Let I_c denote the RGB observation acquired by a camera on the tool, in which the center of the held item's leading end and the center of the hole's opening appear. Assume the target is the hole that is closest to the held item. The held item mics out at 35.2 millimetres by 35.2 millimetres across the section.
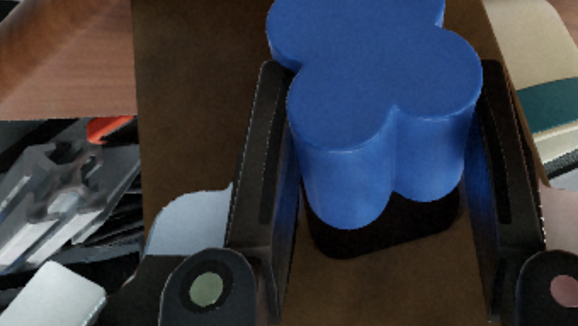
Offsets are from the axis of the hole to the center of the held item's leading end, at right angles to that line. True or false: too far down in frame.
False
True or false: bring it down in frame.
True
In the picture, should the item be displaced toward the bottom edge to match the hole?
Yes
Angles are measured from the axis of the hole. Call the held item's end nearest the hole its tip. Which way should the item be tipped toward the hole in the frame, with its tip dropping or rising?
rising
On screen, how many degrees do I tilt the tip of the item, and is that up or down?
13°, up
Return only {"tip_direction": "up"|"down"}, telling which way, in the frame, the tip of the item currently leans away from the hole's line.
{"tip_direction": "down"}
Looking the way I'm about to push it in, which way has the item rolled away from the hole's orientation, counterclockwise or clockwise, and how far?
Counterclockwise, 4°.
